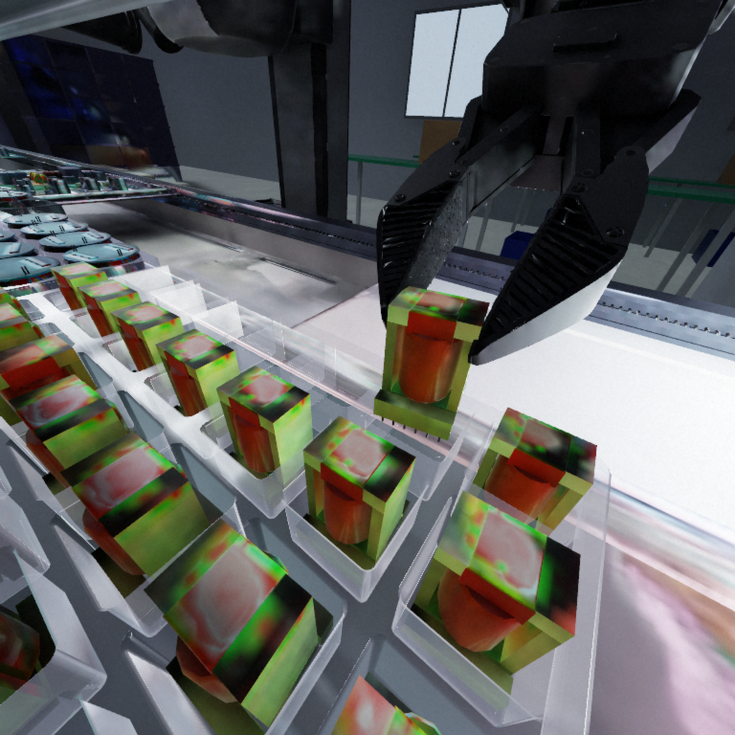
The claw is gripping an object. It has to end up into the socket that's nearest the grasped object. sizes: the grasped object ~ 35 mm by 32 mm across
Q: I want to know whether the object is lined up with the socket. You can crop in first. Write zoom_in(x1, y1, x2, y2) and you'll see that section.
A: zoom_in(280, 240, 520, 480)
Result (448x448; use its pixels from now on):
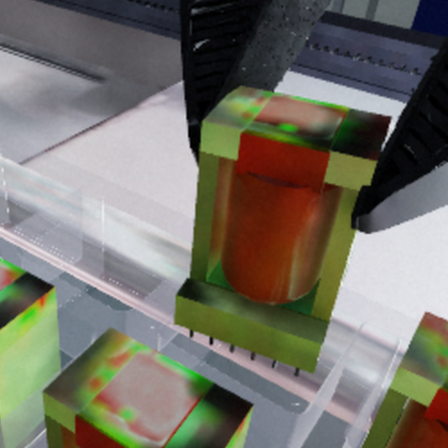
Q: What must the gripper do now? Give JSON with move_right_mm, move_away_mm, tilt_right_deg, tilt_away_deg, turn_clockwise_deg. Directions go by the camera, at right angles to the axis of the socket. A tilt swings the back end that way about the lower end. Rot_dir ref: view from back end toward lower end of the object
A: {"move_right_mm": 0.9, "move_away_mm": 0.7, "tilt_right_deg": 1, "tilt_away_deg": 1, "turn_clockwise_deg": 11}
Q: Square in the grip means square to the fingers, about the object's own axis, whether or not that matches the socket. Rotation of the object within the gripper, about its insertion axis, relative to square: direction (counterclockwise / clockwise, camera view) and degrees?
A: counterclockwise, 11°
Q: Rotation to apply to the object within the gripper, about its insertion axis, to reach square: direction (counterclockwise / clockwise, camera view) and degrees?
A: clockwise, 11°
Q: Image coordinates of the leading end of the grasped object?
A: [261, 313]
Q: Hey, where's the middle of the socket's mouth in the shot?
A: [263, 322]
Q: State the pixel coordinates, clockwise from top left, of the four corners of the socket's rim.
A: [150, 330], [235, 252], [370, 315], [303, 418]
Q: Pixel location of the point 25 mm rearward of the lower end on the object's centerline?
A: [277, 232]
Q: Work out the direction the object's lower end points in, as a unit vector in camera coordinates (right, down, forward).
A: [-0.03, 0.79, 0.61]
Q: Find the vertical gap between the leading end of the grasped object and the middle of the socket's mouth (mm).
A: 3.5 mm
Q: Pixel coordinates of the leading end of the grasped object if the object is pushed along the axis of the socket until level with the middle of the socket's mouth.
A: [259, 323]
